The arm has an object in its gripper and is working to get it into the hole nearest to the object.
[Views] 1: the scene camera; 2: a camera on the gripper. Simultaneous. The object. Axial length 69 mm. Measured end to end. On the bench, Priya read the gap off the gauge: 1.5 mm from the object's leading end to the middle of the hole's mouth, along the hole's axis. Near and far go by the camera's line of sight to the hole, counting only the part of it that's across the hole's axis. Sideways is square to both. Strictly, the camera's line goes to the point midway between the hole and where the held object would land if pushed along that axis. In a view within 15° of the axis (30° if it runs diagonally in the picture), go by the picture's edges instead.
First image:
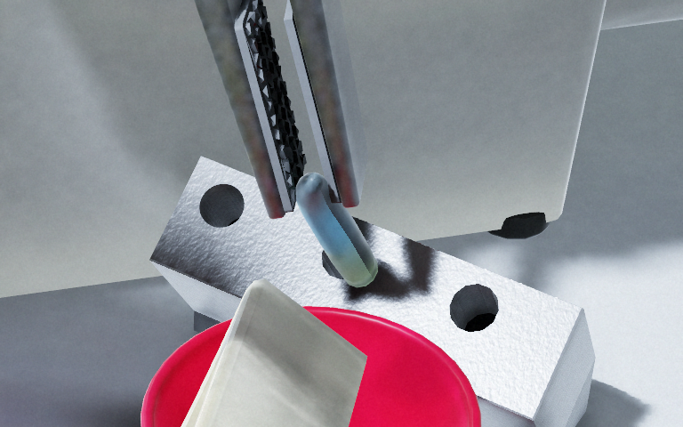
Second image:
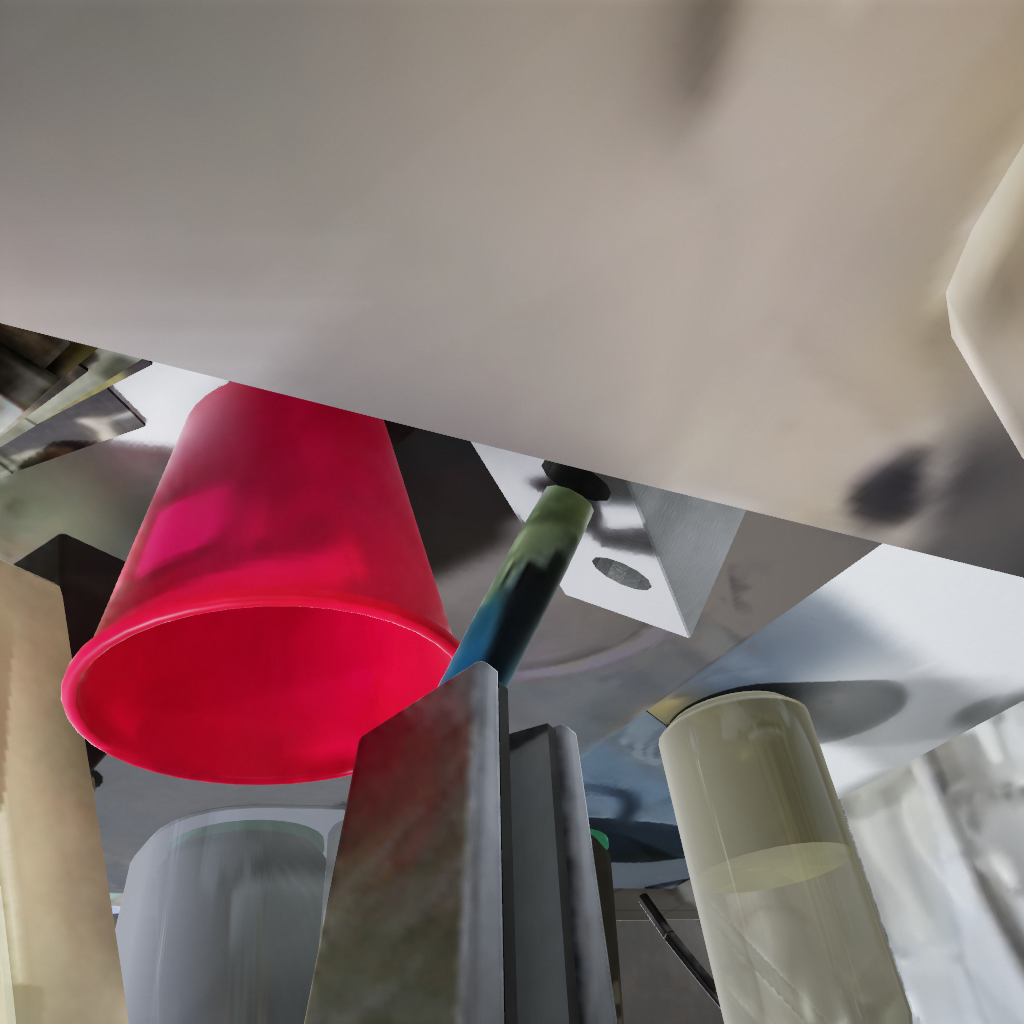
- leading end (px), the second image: (568, 500)

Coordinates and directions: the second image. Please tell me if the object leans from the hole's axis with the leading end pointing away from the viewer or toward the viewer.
away

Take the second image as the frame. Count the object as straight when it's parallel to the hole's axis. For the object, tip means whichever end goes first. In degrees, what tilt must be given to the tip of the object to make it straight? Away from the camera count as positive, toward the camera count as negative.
-4°

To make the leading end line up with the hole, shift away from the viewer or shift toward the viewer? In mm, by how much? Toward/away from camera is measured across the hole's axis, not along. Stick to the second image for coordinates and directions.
toward, 6.3 mm

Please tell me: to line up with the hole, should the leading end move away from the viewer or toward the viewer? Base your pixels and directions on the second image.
toward
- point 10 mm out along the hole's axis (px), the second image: (550, 529)
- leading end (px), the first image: (360, 270)
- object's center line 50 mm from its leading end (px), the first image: (317, 201)
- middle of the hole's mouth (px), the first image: (345, 255)
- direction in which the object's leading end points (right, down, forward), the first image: [0.21, 0.35, 0.91]
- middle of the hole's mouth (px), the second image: (576, 480)
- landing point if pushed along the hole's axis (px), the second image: (572, 493)
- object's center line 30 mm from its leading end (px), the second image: (492, 647)
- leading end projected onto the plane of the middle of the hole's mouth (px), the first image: (361, 272)
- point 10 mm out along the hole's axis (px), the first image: (338, 244)

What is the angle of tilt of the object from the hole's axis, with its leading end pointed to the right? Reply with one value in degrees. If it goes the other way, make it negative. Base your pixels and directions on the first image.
1
